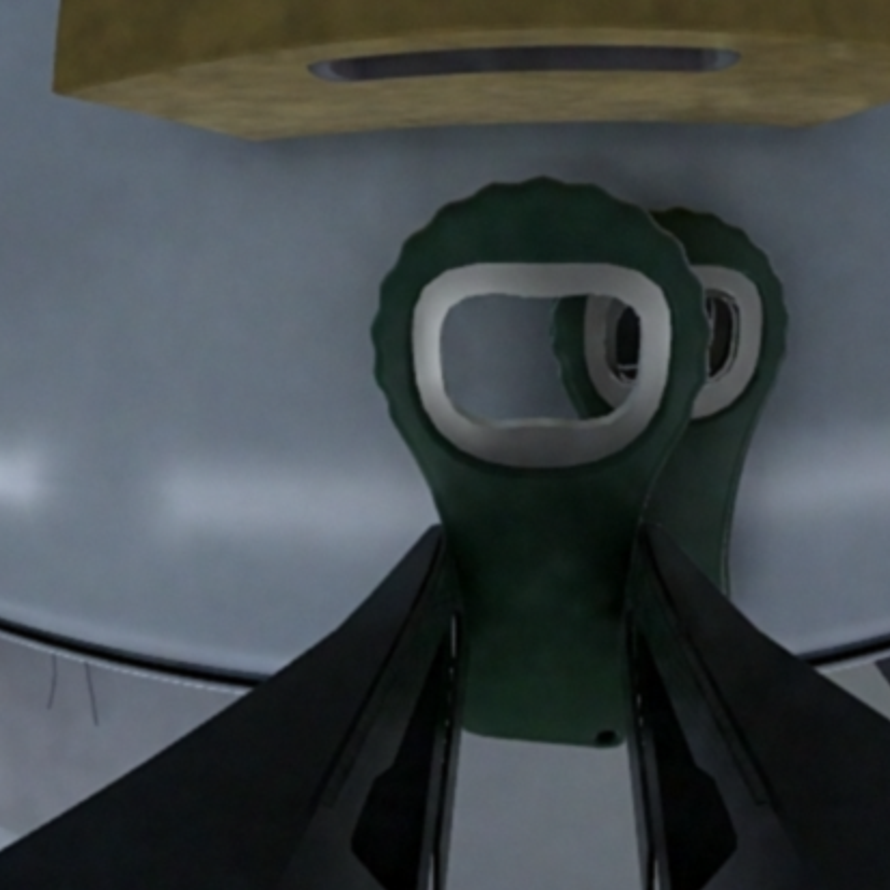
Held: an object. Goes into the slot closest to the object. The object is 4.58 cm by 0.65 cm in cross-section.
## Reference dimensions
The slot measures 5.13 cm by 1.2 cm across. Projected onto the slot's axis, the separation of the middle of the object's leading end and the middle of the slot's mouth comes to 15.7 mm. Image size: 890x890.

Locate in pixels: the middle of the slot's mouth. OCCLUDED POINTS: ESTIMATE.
(523, 59)
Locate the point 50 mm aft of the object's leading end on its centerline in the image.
(547, 520)
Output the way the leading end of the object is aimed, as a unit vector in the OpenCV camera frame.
[-0.03, -0.96, -0.28]
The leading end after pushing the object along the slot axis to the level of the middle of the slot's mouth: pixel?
(536, 52)
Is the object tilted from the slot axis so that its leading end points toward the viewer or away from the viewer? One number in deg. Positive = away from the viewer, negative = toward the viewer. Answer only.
-8.1
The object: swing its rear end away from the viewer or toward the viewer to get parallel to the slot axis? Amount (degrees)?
toward, 8.1°
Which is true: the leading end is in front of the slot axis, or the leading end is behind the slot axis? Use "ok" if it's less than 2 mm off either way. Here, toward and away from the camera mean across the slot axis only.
in front
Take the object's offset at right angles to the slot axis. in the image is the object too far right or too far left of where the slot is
too far right
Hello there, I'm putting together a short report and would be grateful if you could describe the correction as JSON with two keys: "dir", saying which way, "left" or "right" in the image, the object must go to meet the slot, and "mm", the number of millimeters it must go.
{"dir": "left", "mm": 1.7}
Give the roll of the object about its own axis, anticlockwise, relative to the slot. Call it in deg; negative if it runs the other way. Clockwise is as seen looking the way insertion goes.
-0.9
